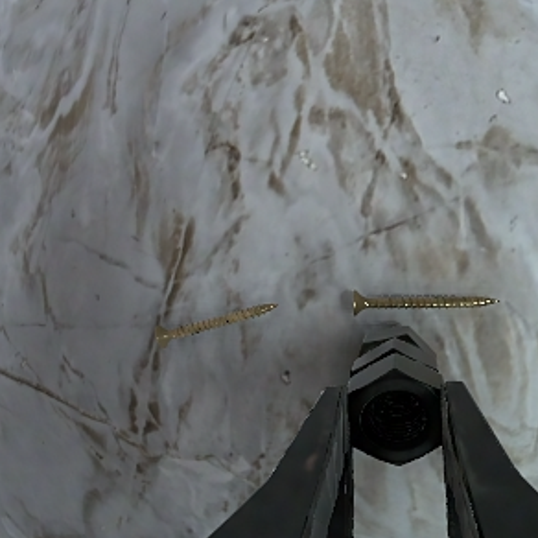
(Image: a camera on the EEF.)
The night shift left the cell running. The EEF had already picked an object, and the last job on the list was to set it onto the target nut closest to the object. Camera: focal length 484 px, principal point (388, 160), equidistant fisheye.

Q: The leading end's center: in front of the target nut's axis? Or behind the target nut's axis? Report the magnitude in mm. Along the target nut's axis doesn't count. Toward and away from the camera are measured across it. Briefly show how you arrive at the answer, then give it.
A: Leading end at (397, 399), target nut at (394, 396)
Gap along the axis ≈ 2.5 mm
Pushed straight on, it lands at (397, 395)
Its miss has a component of 1.2 px toward the viewer
Scale that way ≈ 3.83 px/mm
Offset = 1.2 / 3.83 = 0.3 mm
Final answer: 0.3 mm in front

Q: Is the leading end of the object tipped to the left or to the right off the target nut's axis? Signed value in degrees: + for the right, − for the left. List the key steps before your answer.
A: Leading end at (397, 399)
10 mm back along its center line: (396, 417)
If it were straight, that would be at (395, 416)
The difference has a component of 1.1 px to the right
At about 4.78 px/mm, that's 1.1 / 4.78 = 0.2 mm
Its tail end leans asin(0.2 / 10) = 1° that way, so its leading end points to the left
Final answer: -1

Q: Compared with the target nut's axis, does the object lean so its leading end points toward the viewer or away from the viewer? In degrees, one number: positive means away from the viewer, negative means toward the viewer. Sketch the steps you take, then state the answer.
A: Leading end at (397, 399)
10 mm back along its center line: (396, 417)
If it were straight, that would be at (395, 416)
The difference has a component of 1.7 px away from the viewer
At about 4.17 px/mm, that's 1.7 / 4.17 = 0.4 mm
Its tail end leans asin(0.4 / 10) = 2° that way, so its leading end points toward the viewer
Final answer: -2

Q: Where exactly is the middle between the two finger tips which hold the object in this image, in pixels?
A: (396, 406)

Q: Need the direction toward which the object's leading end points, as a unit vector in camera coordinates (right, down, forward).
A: [0.03, 0.07, 1.00]

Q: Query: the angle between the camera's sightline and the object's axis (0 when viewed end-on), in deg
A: 24

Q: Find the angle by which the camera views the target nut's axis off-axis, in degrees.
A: 22

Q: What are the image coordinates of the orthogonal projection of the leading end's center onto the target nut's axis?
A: (394, 400)
